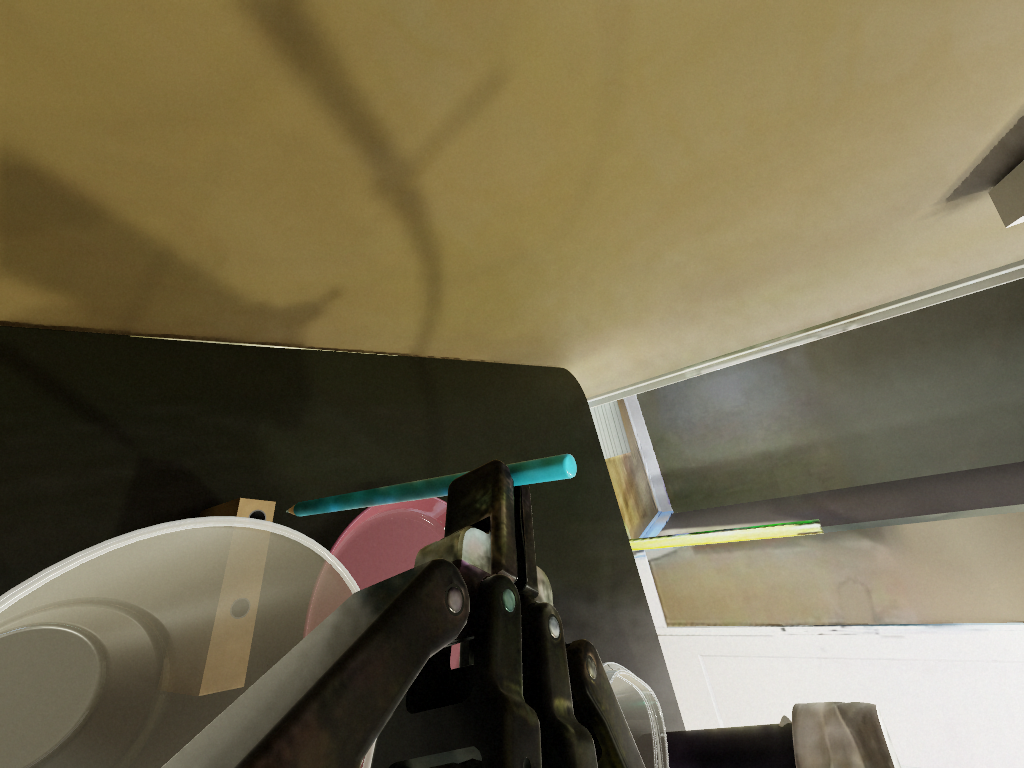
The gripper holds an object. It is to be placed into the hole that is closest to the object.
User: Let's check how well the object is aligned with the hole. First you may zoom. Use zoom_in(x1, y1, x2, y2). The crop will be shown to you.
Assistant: zoom_in(240, 460, 340, 560)
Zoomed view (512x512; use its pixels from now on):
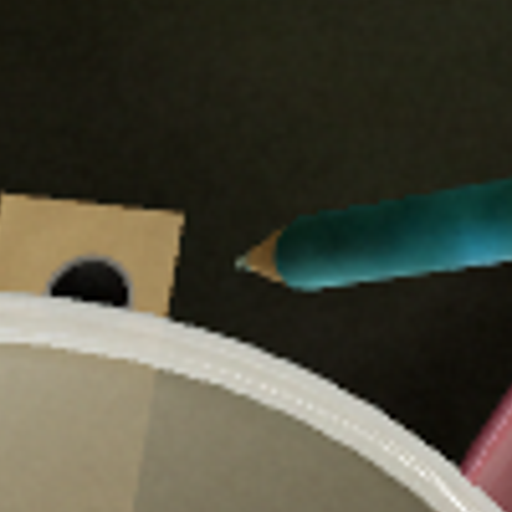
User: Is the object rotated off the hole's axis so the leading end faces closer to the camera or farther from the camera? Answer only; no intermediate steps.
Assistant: Farther
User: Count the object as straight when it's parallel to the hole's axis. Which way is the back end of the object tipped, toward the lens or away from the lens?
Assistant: Toward the lens
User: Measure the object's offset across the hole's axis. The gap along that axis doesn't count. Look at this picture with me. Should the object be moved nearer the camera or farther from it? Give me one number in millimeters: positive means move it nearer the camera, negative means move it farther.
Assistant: +5.3 mm
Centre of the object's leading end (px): (239, 262)
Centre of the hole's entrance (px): (88, 299)
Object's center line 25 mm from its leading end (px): (363, 243)
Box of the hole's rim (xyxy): [48, 260, 128, 339]
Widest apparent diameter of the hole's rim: 84 px
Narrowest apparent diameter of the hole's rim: 74 px
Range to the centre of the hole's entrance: 27.8 cm
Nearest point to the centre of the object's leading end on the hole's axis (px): (188, 271)
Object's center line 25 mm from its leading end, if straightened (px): (378, 224)
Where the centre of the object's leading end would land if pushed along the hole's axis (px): (140, 290)
